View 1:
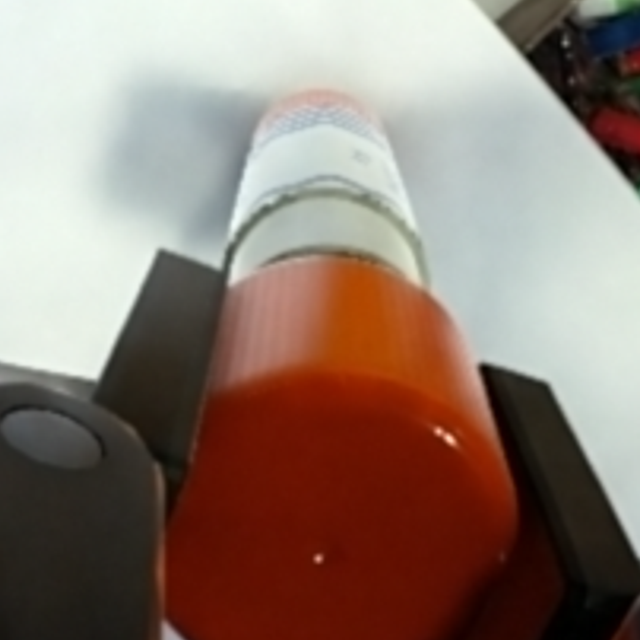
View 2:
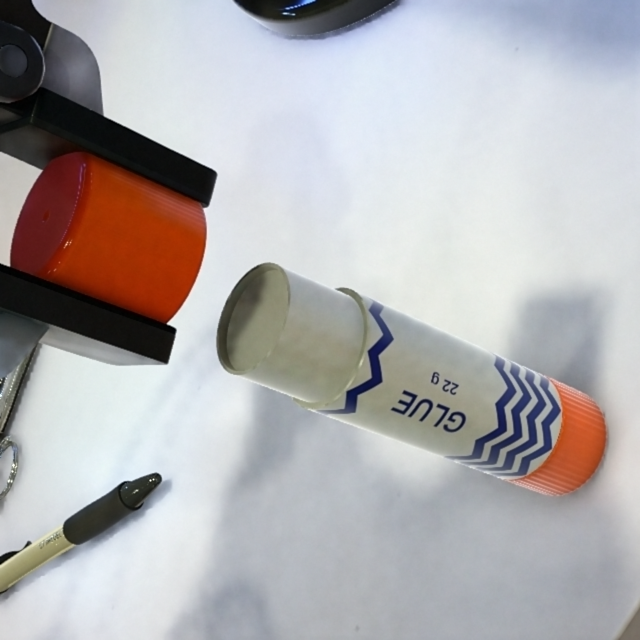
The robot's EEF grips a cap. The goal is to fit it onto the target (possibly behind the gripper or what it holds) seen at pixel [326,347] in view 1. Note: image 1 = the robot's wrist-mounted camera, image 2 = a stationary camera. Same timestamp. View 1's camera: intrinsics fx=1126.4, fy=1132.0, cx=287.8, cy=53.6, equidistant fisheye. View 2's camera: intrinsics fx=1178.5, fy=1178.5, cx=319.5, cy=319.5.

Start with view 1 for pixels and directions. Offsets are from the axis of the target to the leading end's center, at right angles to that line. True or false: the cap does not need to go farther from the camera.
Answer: False
